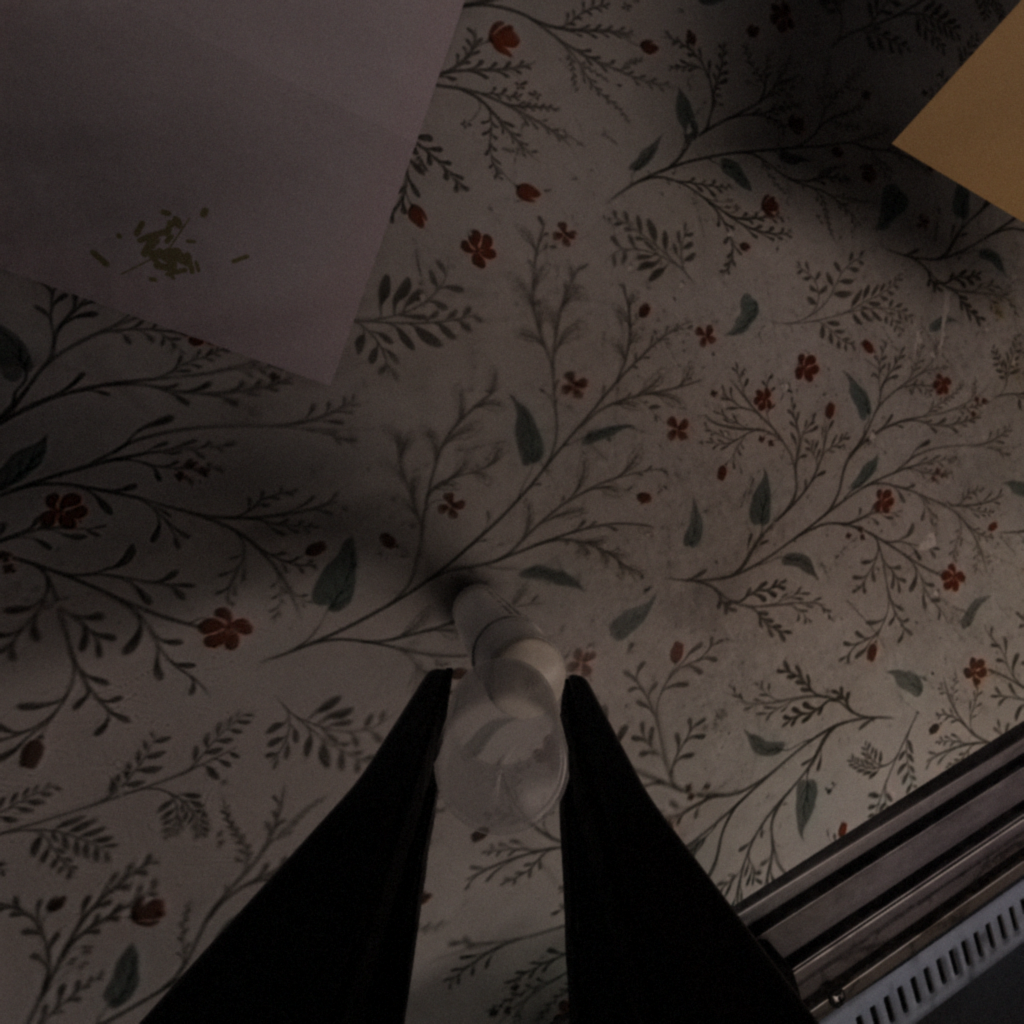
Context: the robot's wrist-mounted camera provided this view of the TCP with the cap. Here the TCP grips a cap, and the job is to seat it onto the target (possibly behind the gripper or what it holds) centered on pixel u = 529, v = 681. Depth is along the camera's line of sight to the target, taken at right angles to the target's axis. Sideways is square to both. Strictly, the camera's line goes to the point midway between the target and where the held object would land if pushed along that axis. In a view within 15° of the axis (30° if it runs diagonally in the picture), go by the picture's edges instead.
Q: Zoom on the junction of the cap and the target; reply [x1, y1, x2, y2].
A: [390, 610, 620, 840]
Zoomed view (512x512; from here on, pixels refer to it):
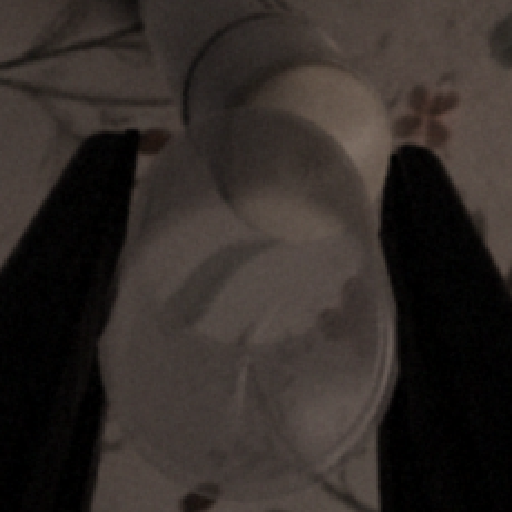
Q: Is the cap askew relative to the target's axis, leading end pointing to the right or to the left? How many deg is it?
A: 9° right
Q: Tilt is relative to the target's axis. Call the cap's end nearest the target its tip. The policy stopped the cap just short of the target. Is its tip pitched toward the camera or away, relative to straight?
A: Its tip is pitched away from the camera.
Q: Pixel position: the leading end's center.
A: (252, 227)
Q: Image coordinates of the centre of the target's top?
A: (311, 159)
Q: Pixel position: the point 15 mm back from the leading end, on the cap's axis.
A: (250, 292)
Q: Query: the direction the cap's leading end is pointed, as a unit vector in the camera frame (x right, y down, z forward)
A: [-0.01, 0.05, 1.00]
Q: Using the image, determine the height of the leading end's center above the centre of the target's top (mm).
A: 12
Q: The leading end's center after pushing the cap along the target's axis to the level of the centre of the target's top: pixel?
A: (230, 182)
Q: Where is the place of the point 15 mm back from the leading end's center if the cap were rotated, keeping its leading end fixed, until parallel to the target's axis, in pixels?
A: (285, 298)
